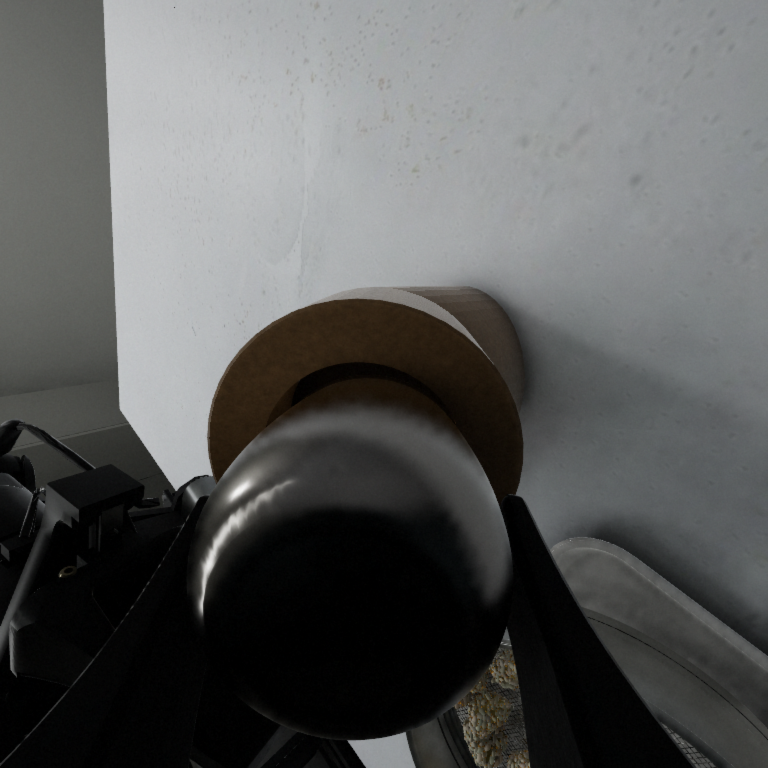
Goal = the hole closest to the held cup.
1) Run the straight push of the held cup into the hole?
Not yet. Tilt the held cup's rear end 4.8 deg further from the camera, pivoting on its leading end. Shift the held cup 4 mm to the left. Then push it straight in.
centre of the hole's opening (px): [361, 460]
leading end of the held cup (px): [369, 469]
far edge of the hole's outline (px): [342, 542]
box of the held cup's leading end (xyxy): [274, 374, 466, 554]
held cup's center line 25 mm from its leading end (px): [363, 503]
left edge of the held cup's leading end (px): [275, 447]
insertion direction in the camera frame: [0.07, -0.29, 0.95]
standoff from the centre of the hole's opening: 5 mm
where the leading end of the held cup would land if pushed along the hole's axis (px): [371, 462]
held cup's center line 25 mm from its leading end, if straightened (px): [361, 509]
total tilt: 4.8 deg
